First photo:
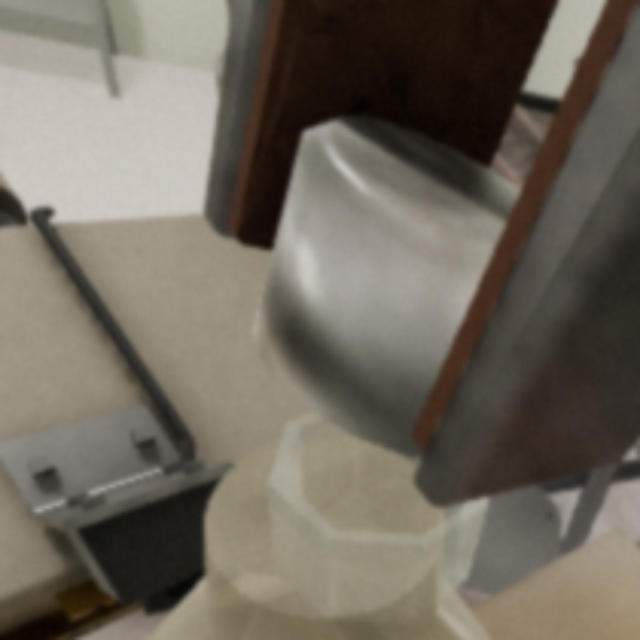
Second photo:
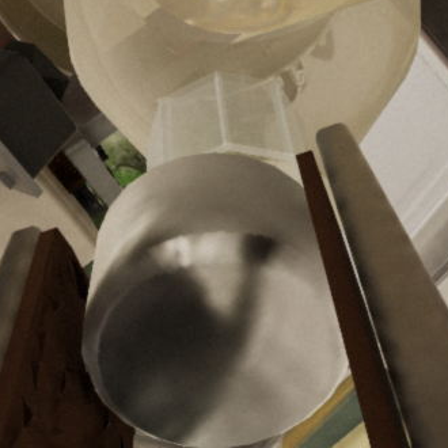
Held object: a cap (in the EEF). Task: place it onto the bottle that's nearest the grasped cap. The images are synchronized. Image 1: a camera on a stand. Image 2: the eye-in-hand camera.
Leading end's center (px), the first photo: (411, 369)
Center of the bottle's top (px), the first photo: (389, 462)
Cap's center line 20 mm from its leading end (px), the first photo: (484, 202)
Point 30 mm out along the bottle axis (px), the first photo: (409, 215)
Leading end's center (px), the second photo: (213, 256)
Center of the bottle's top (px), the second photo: (234, 209)
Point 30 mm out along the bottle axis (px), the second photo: (257, 395)
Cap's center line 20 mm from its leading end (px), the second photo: (219, 359)
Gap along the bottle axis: 11 mm
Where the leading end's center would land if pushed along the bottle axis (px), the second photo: (208, 197)
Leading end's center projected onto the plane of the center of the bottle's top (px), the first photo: (404, 439)
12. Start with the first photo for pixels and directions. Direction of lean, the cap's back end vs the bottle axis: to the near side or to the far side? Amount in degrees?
Far side, 6°
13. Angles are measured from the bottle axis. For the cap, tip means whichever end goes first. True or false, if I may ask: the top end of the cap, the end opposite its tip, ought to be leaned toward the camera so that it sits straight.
True
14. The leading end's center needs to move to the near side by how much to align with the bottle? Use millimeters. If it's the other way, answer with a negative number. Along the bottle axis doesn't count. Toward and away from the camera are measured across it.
4
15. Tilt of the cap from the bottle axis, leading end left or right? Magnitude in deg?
Left, 14°
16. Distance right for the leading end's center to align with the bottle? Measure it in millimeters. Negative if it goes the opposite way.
-1
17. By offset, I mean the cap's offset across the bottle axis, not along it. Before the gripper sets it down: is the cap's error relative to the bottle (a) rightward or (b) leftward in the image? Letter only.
a
